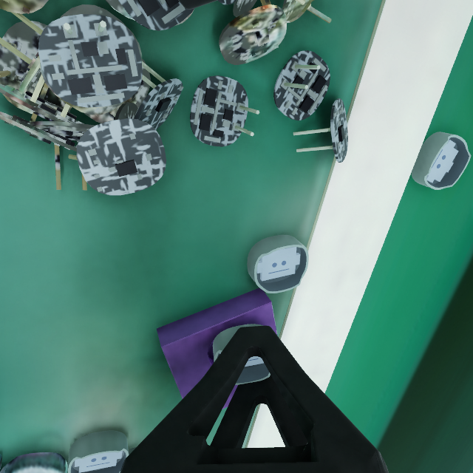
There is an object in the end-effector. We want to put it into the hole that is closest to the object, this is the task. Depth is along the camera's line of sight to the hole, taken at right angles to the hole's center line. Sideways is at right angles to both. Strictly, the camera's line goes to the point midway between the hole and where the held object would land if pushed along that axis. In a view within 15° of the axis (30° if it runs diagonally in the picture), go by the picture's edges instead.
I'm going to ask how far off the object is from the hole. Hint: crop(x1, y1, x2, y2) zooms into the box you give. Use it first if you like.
crop(190, 280, 300, 390)
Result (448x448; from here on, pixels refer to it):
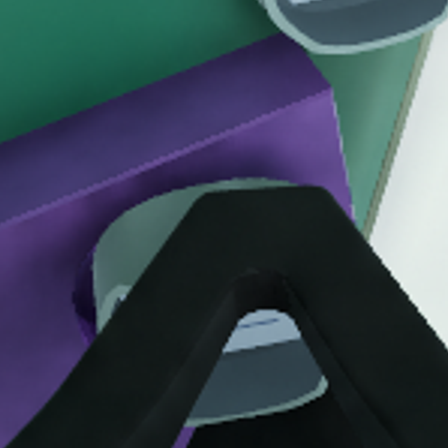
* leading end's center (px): (217, 261)
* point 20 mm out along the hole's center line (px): (256, 399)
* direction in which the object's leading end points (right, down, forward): [-0.12, -0.47, 0.87]
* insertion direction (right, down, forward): [-0.35, -0.41, 0.84]
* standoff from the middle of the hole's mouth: 6 mm
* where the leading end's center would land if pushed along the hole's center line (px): (199, 228)
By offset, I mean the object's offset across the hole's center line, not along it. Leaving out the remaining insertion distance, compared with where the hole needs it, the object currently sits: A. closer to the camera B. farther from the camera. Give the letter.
A
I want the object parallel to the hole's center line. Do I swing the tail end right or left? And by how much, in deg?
14° right
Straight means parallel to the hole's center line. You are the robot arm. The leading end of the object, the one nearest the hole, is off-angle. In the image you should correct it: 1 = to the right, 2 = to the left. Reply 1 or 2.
2
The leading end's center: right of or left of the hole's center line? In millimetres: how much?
3 mm right
